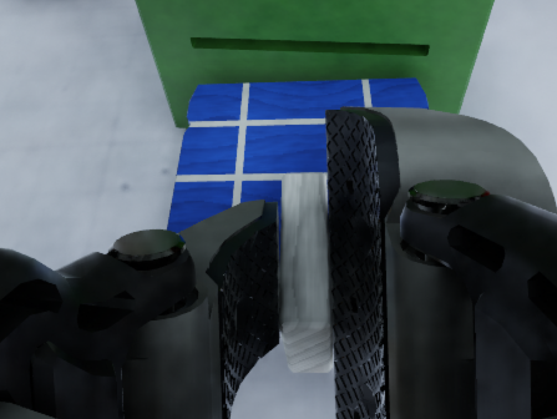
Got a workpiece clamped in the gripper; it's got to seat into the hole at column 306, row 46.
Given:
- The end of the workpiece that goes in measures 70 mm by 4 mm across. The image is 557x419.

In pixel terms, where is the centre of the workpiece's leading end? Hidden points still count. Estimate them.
[305, 84]
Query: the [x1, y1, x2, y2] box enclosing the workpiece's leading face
[196, 76, 417, 92]
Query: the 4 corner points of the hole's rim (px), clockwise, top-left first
[189, 37], [430, 44], [427, 56], [192, 48]
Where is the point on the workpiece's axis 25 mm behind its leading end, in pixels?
[306, 152]
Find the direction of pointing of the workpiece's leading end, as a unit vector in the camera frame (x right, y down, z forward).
[0.03, -0.73, 0.68]
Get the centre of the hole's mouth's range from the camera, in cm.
15.7 cm
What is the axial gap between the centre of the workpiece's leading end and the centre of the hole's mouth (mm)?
5.0
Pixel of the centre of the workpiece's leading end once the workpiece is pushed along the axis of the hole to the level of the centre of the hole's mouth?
[306, 72]
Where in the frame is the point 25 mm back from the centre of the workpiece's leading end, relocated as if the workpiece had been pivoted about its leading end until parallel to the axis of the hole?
[299, 152]
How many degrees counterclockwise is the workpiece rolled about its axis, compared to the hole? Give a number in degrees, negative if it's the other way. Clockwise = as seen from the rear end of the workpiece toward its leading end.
0.9
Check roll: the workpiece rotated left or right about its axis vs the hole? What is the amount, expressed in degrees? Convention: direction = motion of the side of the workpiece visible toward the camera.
0.9 degrees left
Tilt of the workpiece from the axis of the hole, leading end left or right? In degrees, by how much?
4.7 degrees left
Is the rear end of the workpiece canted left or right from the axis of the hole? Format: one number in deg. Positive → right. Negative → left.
4.7
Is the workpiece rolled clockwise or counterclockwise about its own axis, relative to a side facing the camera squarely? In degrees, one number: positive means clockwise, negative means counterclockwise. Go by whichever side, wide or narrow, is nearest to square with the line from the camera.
-1.2
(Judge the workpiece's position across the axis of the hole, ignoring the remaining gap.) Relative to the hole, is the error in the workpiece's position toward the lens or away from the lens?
Away from the lens
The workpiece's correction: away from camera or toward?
Toward the camera.
